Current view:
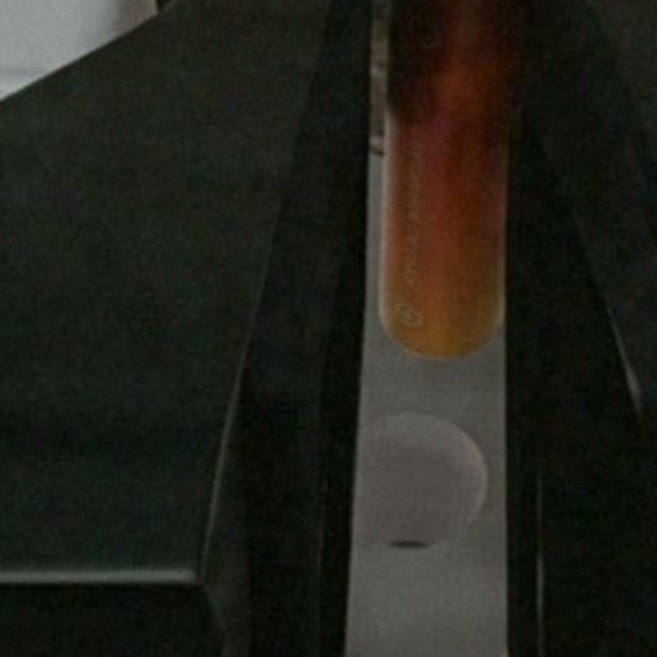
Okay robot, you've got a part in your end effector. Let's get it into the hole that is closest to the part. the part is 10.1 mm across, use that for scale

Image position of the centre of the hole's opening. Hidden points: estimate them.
(410, 478)
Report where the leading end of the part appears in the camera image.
(440, 319)
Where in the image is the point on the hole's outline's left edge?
(334, 475)
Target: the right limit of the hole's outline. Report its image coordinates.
(487, 481)
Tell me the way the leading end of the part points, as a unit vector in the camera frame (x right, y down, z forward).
[-0.10, 0.68, 0.73]
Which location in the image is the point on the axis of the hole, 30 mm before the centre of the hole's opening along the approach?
(419, 294)
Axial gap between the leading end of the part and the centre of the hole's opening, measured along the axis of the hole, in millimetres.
30 mm
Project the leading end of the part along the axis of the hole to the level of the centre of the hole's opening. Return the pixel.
(429, 502)
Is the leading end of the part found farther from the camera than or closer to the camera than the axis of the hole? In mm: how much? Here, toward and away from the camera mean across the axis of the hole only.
2 mm closer
